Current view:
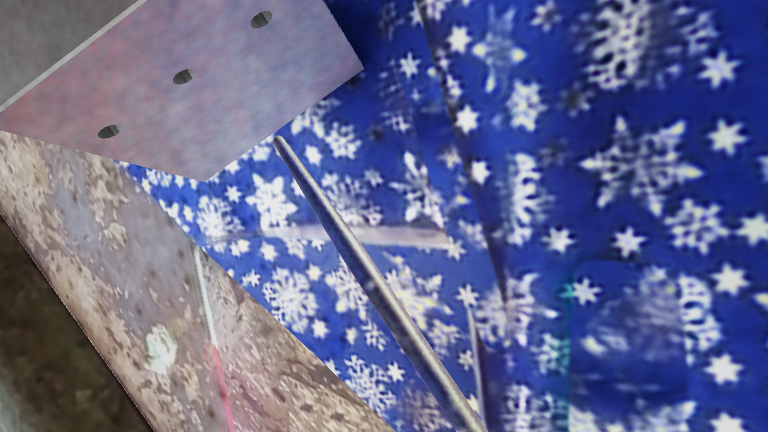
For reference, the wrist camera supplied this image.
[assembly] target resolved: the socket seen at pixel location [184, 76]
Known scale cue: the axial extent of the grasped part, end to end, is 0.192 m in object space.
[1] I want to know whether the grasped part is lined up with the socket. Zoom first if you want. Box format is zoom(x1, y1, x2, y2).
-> zoom(120, 0, 450, 330)
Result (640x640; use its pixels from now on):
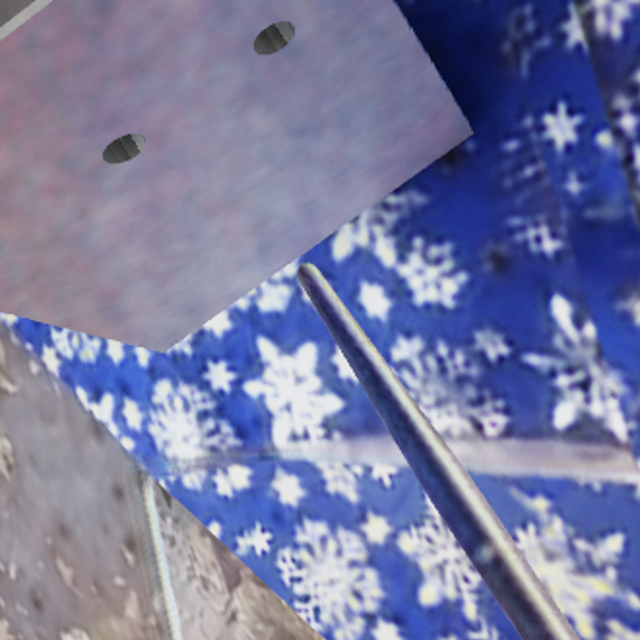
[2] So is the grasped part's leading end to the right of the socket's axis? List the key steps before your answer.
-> Leading end at [300, 263], socket at [124, 148]
Gap along the axis ≈ 22.3 mm
Pushed straight in, it lands at [201, 105]
Its miss has a component of 88.1 px to the right
Scale that way ≈ 8.9 px/mm
Offset = 88.1 / 8.9 = 9.9 mm
Answer: yes
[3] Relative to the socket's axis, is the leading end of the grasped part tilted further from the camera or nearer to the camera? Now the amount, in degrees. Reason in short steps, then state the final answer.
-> If it were straight, the grasped part would be seen about 69° from end-on
It's seen about 63° from end-on
Its rear end leans 69 - 63 = 6° nearer to the camera, so its leading end points further from the camera
Answer: further, 6°
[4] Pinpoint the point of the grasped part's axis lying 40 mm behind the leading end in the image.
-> [499, 562]
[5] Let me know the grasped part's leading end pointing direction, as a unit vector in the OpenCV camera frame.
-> [-0.55, -0.80, 0.25]
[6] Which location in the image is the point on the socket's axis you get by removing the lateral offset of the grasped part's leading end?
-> [223, 309]
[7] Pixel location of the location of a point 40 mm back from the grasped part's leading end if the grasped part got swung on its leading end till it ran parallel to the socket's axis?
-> [494, 570]
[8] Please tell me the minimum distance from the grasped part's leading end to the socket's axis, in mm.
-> 9.9 mm
